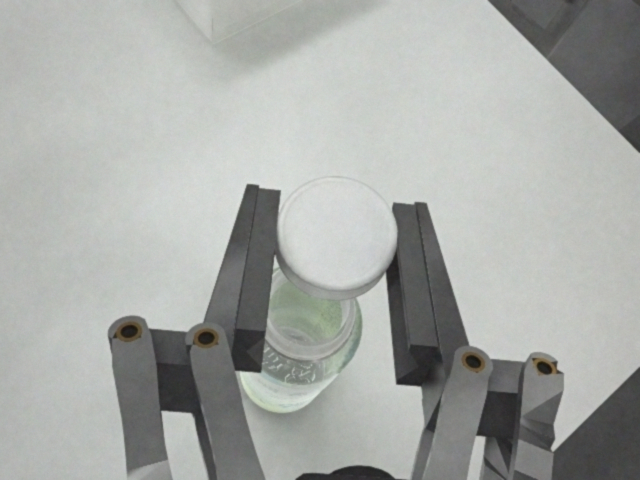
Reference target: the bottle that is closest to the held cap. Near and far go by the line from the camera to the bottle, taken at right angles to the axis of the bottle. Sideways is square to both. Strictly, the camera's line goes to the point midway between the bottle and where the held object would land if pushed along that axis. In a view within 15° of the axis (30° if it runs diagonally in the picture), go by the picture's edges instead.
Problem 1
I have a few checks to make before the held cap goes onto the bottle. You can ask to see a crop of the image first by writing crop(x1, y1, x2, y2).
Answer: crop(200, 190, 420, 410)
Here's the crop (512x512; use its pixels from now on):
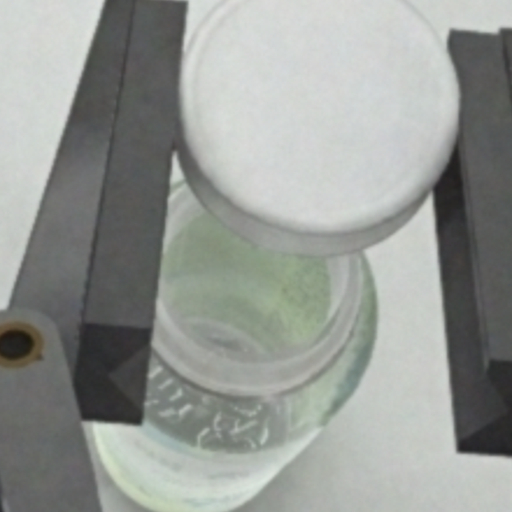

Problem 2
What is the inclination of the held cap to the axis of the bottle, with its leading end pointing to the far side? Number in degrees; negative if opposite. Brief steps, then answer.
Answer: If it were straight, the held cap would be seen about 23° from end-on
It's seen about 20° from end-on
Its top leans 23 - 20 = 3° to the near side, so its leading end points to the far side
Answer: 3

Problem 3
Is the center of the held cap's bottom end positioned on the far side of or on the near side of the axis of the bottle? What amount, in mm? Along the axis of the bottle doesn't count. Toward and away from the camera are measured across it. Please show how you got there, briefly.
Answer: Leading end at [309, 124], bottle at [255, 259]
Gap along the axis ≈ 32.4 mm
Pushed straight on, it lands at [282, 192]
Its miss has a component of 72.3 px to the far side
Scale that way ≈ 5.67 px/mm
Offset = 72.3 / 5.67 = 12.8 mm
Answer: far side, 12.8 mm
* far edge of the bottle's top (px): [292, 167]
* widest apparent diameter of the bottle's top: 210 px
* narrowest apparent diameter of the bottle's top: 201 px
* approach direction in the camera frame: [-0.12, 0.36, 0.92]
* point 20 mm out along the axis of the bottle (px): [269, 225]
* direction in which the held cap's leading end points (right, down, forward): [-0.09, 0.33, 0.94]
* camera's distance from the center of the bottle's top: 21.9 cm
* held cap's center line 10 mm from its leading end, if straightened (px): [320, 98]
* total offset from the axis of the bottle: 12.7 mm
